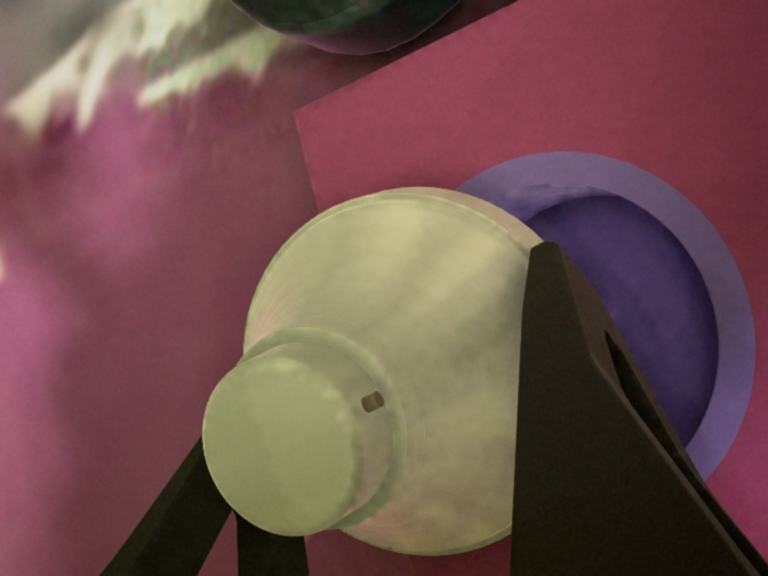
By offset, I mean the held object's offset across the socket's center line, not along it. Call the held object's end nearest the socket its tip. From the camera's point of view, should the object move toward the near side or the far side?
Toward the near side.
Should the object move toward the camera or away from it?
toward
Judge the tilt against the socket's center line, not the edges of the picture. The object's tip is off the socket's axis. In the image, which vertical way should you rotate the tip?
Down
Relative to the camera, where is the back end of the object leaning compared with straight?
Toward the camera
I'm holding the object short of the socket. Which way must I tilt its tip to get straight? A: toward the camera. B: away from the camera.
A
